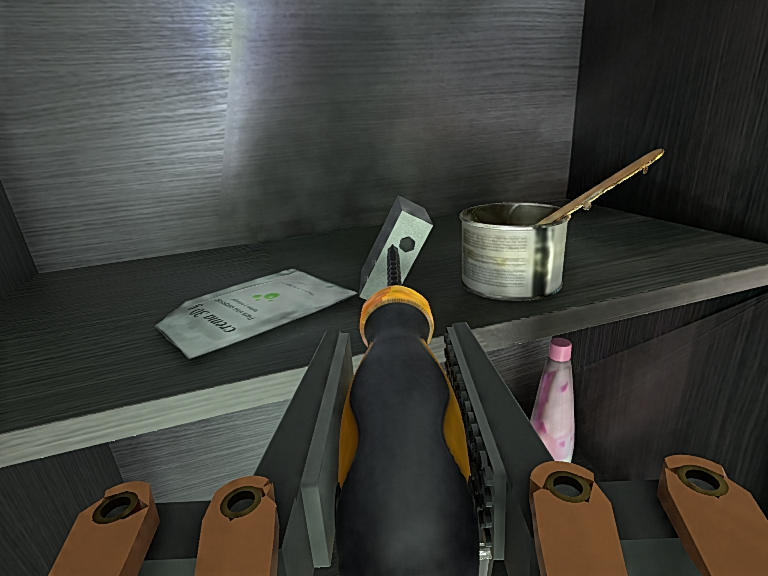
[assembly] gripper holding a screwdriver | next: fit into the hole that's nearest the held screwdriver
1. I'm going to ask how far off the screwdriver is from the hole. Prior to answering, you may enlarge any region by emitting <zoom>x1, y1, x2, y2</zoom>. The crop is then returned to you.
<zoom>350, 180, 450, 280</zoom>
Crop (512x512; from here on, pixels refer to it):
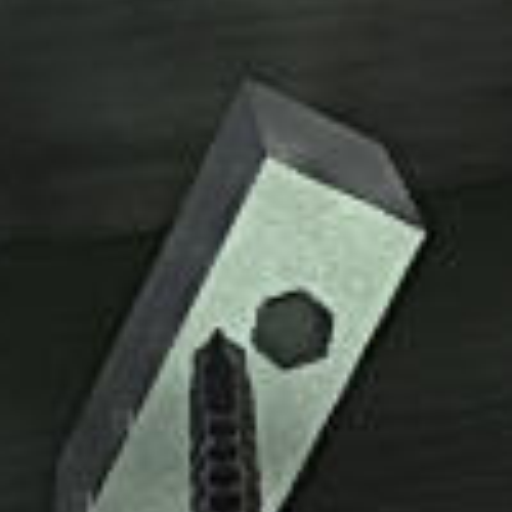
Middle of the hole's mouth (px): [293, 330]
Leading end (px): [218, 337]
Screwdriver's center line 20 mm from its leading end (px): [222, 416]
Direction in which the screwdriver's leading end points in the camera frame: [0.00, -0.46, 0.89]
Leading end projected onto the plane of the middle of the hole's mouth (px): [209, 269]
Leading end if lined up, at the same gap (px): [311, 403]
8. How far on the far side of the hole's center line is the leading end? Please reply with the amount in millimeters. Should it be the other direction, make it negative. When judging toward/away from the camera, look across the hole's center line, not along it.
-9
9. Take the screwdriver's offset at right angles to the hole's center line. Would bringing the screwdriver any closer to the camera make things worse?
Yes
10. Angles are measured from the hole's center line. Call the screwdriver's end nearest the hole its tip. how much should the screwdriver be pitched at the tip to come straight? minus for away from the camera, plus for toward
-4°
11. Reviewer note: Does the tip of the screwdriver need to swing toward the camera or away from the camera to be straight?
The tip needs to swing 4° away from the camera.
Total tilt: 5 degrees
